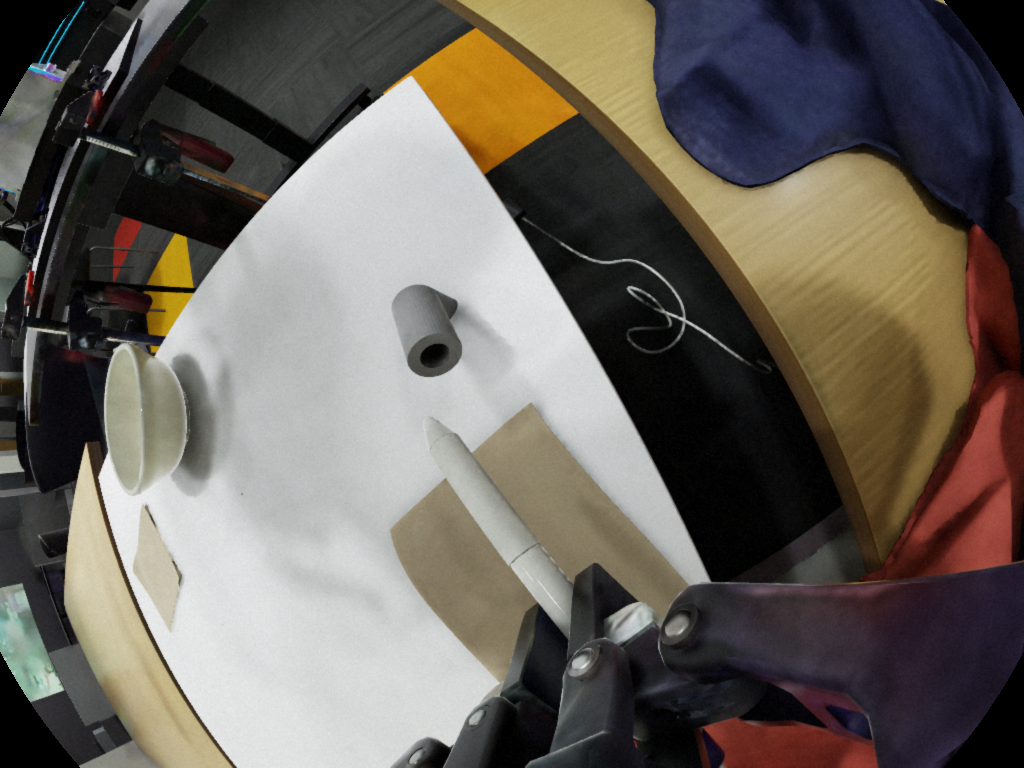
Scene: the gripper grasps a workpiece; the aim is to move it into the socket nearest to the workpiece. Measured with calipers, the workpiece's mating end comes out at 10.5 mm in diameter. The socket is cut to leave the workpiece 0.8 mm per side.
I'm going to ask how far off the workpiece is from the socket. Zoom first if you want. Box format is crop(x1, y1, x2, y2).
crop(300, 270, 580, 550)
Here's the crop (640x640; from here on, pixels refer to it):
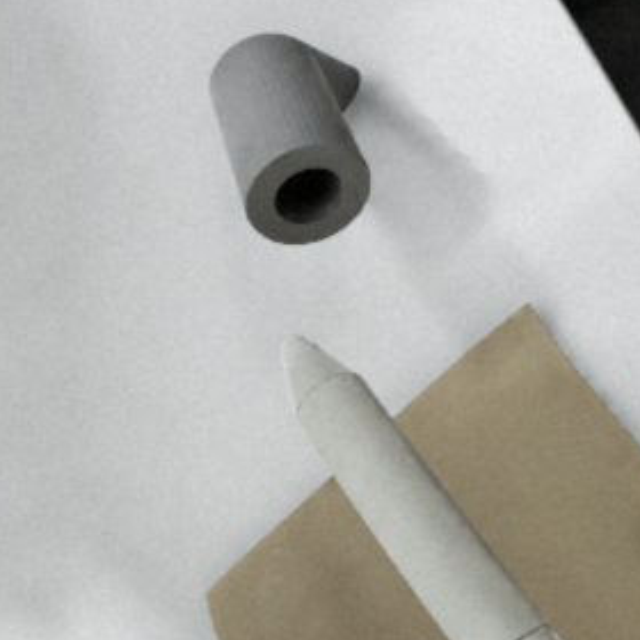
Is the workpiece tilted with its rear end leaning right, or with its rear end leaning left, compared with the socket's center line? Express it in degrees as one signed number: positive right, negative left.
13
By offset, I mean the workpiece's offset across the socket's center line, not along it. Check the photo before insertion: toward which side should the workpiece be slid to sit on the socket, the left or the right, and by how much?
The right, 10 mm
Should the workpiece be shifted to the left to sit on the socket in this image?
No
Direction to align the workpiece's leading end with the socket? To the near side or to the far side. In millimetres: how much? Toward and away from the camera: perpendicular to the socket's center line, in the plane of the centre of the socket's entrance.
far side, 6 mm
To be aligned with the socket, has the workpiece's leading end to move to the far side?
yes
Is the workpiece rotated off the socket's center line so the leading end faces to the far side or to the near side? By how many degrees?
near side, 7 degrees
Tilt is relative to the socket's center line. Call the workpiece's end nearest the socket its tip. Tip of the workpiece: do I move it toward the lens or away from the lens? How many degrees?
Away from the lens, 7°
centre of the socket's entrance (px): [309, 196]
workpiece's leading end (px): [290, 341]
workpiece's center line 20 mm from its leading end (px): [365, 450]
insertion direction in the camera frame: [-0.39, -0.68, 0.63]
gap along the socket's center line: 33 mm
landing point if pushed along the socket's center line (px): [240, 192]
